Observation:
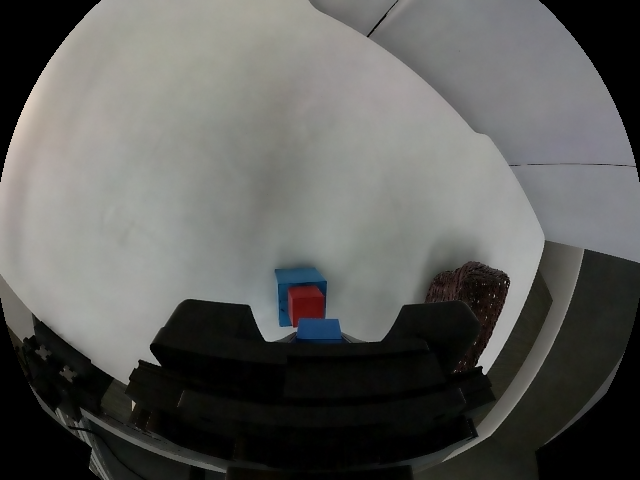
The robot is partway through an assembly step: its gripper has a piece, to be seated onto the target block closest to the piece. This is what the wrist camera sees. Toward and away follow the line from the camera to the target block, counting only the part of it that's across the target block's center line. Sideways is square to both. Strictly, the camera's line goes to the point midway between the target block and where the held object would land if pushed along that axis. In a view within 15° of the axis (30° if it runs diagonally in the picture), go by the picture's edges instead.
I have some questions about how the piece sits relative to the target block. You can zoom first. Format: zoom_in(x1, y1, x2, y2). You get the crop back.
zoom_in(260, 290, 370, 400)
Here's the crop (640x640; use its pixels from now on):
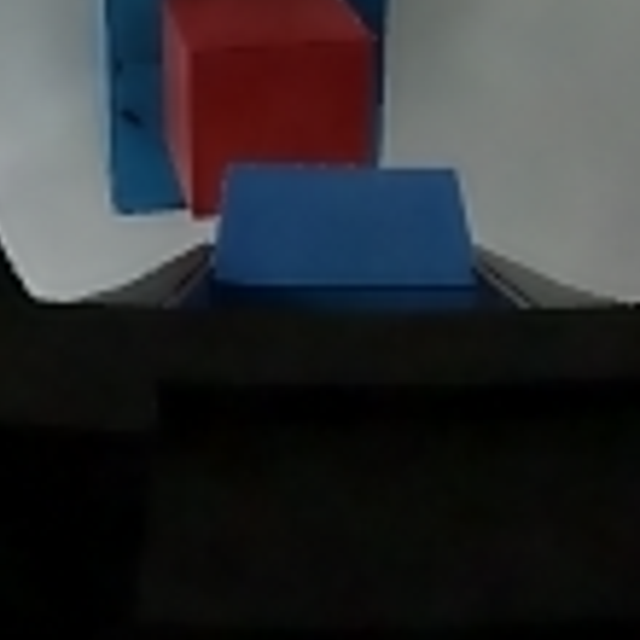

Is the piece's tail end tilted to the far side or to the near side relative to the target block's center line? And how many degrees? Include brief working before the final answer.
Leading end at (338, 259)
10 mm back along its center line: (338, 300)
If it were straight, that would be at (358, 301)
The difference has a component of 7.5 px to the near side
At about 6.17 px/mm, that's 7.5 / 6.17 = 1.2 mm
Its tail end leans asin(1.2 / 10) = 7° that way, so its leading end points to the far side
Answer: 7° to the near side

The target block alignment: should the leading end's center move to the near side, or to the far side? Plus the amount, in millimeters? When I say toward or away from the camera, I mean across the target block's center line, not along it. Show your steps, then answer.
Leading end at (338, 259), target block at (282, 131)
Gap along the axis ≈ 33.7 mm
Pushed straight on, it lands at (281, 143)
Its miss has a component of 9.9 px to the far side
Scale that way ≈ 5.57 px/mm
Offset = 9.9 / 5.57 = 1.8 mm
Answer: 1.8 mm to the near side

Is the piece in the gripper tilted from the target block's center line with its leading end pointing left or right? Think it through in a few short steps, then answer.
Leading end at (338, 259)
10 mm back along its center line: (338, 300)
If it were straight, that would be at (358, 301)
The difference has a component of 17.7 px left
At about 8.03 px/mm, that's 17.7 / 8.03 = 2.2 mm
Its tail end leans asin(2.2 / 10) = 13° that way, so its leading end points right
Answer: right
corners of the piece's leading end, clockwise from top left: (225, 159), (457, 165), (443, 348), (226, 343)
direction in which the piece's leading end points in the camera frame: [-0.01, -0.13, 0.99]
